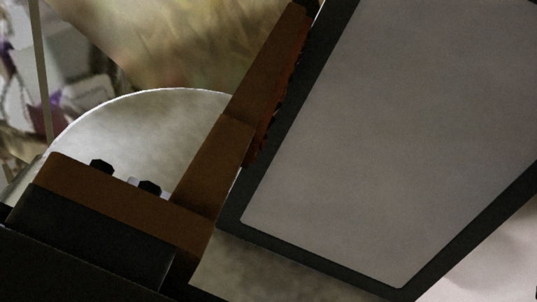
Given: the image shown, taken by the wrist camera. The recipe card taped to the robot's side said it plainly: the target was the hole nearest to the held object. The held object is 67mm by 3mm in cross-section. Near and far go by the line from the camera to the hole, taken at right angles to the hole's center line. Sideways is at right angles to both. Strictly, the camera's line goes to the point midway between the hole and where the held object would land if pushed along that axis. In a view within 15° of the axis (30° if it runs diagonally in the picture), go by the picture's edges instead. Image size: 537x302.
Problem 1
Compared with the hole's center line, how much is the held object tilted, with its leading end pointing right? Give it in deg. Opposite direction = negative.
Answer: 1
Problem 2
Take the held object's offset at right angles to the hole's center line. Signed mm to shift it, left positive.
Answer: 28.2 mm
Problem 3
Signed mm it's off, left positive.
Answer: -28.2 mm
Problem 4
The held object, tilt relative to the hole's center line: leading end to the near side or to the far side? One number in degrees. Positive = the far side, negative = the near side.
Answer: 2
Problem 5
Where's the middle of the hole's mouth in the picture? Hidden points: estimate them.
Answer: (228, 226)
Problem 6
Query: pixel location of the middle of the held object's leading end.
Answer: (311, 264)
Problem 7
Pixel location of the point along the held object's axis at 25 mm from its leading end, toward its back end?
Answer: (344, 222)
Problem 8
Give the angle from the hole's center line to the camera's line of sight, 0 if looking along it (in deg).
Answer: 38
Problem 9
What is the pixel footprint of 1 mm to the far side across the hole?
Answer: 2.5
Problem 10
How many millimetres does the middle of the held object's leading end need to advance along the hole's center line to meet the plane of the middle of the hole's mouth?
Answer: 2.1 mm
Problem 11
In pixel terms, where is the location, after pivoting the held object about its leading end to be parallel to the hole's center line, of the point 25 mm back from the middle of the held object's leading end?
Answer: (347, 221)
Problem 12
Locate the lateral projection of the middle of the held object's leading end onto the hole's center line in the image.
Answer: (230, 222)
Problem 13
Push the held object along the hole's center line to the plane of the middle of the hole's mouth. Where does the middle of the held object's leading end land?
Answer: (309, 268)
